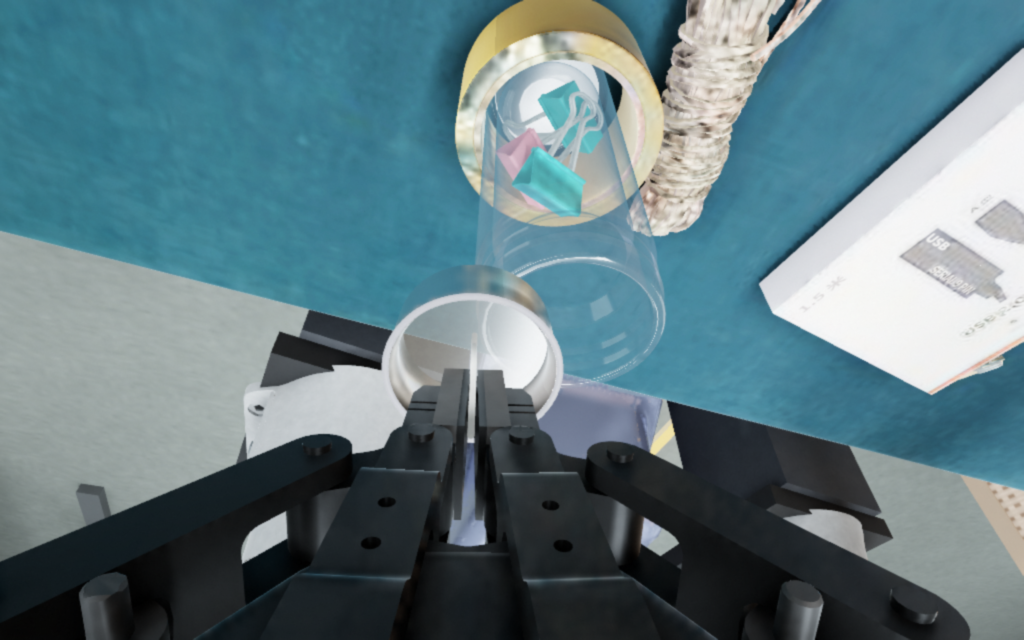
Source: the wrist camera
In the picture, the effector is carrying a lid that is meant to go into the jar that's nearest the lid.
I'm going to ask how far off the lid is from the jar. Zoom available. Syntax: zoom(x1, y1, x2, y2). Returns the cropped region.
zoom(150, 50, 740, 640)
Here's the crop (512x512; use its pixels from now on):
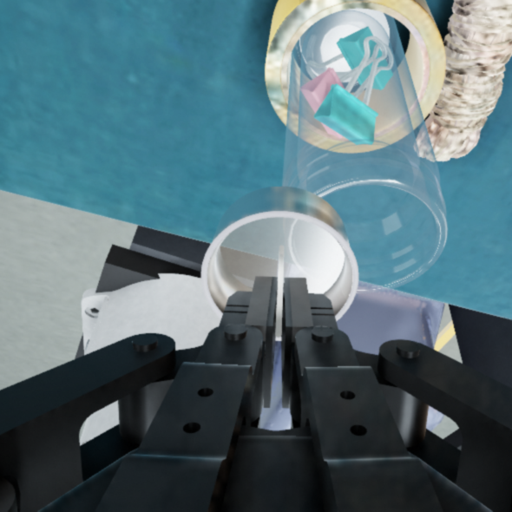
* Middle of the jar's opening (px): [365, 242]
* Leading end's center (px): [281, 246]
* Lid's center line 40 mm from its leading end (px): [279, 318]
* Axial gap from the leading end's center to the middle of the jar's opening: 8.2 mm
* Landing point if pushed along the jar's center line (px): [282, 230]
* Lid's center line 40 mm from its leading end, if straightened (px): [275, 339]
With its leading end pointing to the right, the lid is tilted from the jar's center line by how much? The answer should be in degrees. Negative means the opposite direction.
-2
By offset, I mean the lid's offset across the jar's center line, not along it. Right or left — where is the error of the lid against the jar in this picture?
Left
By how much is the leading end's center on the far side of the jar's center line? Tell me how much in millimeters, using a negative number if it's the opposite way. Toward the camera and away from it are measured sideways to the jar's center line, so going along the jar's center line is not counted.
-7.1
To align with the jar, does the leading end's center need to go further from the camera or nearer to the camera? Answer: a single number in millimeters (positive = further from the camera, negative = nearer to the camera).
7.1
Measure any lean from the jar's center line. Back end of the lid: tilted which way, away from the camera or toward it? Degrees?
Toward the camera, 13°
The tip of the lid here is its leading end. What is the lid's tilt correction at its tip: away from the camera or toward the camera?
The tip needs 13° toward the camera.
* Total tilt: 13°
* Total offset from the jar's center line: 31.8 mm
